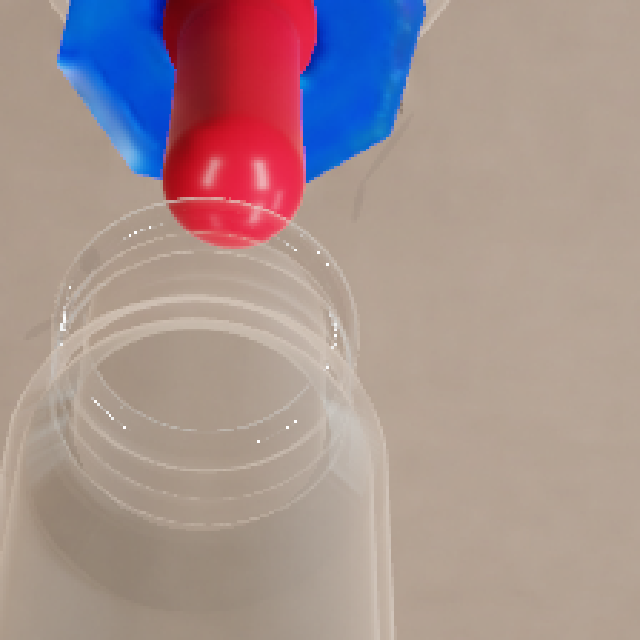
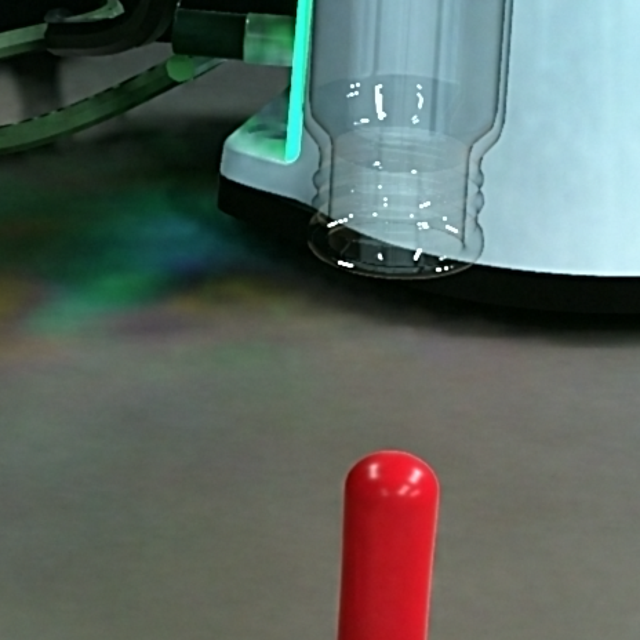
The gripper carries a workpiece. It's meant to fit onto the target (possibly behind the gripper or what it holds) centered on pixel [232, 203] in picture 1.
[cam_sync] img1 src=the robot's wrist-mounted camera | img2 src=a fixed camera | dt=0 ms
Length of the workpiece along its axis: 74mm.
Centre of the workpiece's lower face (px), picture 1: (206, 325)
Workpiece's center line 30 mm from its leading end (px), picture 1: (189, 563)
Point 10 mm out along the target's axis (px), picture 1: (229, 255)
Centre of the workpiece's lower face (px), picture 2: (394, 249)
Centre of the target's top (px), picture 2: (393, 455)
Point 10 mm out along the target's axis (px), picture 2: (398, 385)
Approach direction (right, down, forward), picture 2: [-0.07, 0.94, 0.34]
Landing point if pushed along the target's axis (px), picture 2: (381, 447)
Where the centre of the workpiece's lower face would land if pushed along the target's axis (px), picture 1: (214, 172)
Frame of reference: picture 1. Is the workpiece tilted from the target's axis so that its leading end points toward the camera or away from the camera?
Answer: Toward
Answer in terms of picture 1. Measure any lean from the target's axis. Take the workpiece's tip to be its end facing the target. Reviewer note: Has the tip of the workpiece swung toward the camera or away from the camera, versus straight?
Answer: The tip has swung 3° toward the camera.
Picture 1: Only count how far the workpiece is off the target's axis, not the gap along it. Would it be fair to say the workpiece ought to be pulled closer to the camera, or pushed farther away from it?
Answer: pushed
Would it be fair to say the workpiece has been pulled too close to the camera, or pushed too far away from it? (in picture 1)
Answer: pulled
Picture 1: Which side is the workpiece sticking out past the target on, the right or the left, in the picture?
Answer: left
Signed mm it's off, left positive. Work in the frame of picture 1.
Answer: 1.6 mm
